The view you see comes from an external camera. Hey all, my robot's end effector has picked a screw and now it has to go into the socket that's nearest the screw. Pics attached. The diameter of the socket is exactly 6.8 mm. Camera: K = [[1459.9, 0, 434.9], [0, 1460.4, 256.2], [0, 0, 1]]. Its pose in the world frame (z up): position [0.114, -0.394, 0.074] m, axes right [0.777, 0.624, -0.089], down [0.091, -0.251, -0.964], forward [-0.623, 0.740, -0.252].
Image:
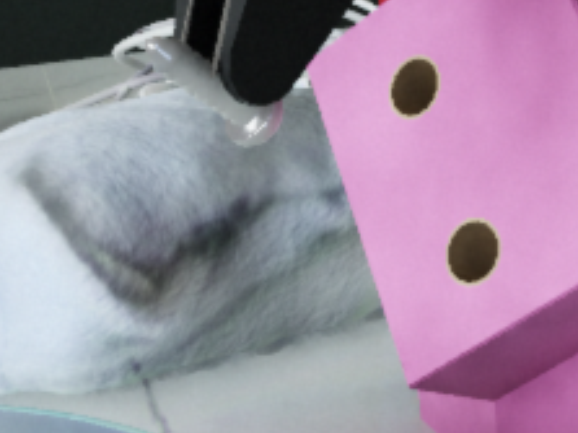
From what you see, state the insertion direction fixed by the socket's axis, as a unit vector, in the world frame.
[0.00, 0.91, -0.41]
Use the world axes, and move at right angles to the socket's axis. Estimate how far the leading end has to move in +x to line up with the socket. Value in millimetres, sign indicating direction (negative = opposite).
-0.1
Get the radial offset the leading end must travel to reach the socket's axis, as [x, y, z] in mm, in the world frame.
[-0.1, -2.5, -5.7]
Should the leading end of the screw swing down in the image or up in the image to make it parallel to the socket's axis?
Up
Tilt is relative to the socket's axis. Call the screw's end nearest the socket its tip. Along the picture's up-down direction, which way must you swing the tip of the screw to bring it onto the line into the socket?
Upward
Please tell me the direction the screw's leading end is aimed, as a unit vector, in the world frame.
[0.00, 0.80, -0.60]
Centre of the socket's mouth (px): (472, 251)
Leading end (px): (264, 122)
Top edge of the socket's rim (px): (482, 221)
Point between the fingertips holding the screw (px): (205, 113)
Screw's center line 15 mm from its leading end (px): (149, 42)
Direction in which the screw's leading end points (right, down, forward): [0.55, 0.37, 0.75]
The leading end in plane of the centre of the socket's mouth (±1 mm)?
No
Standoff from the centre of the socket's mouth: 34.5 mm
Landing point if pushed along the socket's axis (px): (483, 196)
